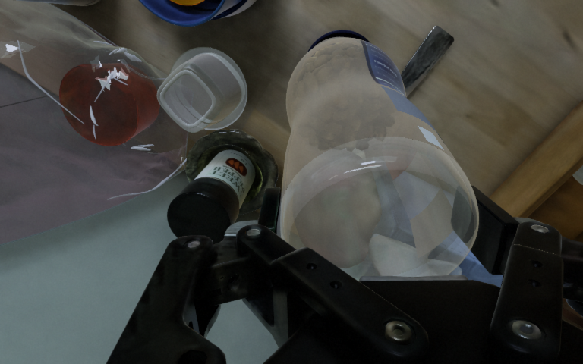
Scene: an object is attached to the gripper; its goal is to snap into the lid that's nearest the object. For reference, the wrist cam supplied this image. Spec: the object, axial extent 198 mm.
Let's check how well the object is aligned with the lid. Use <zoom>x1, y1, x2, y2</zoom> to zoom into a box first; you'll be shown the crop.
<zoom>190, 0, 490, 300</zoom>
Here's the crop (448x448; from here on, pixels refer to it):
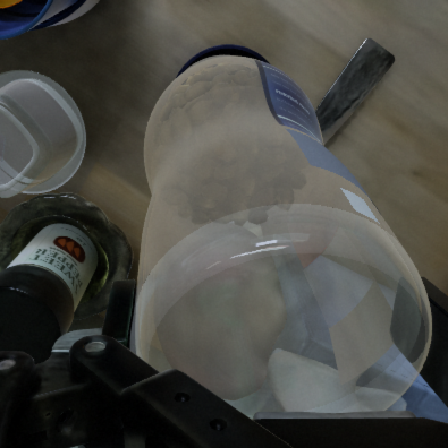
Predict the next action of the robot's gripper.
Tilt the object's rear end 5 degrees to the left and 13 degrees toward the top of the picture, pivoting on its leading end. Move the object 3 mm to the right and 2 mm toward the top of the picture. Then push it straight in.
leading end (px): [219, 110]
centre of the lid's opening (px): [225, 106]
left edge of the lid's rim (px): [171, 105]
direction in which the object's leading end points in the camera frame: [0.02, -0.61, 0.79]
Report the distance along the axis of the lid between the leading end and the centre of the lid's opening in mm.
Unclear from nearly end-on: about 0 to 15 mm. A look from the side would settle it.
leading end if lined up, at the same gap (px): [225, 107]
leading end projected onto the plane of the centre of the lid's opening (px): [219, 109]
